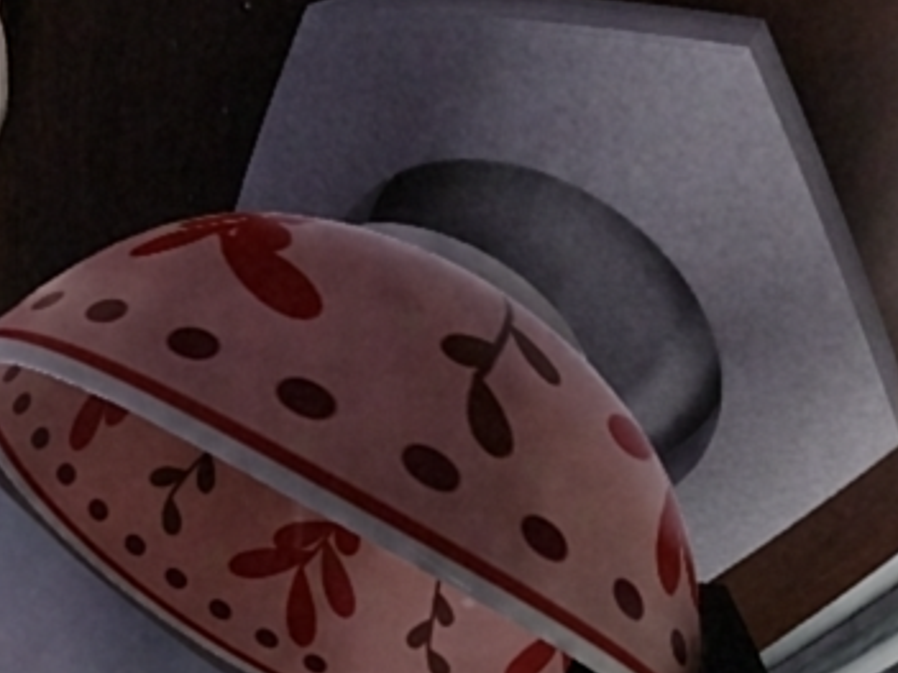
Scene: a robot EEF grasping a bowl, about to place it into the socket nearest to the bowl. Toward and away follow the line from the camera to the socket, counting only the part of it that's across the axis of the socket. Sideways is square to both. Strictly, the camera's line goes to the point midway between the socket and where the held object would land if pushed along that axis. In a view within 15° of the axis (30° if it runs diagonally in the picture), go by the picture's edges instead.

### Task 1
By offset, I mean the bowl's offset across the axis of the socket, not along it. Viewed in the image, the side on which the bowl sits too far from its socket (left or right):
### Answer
Left
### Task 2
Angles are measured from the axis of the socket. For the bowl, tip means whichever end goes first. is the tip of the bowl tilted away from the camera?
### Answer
no
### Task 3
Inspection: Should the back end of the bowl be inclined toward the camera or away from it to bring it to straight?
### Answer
The back end should be inclined 9° toward the camera.
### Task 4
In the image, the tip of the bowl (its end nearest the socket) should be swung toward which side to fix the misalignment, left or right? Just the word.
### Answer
right
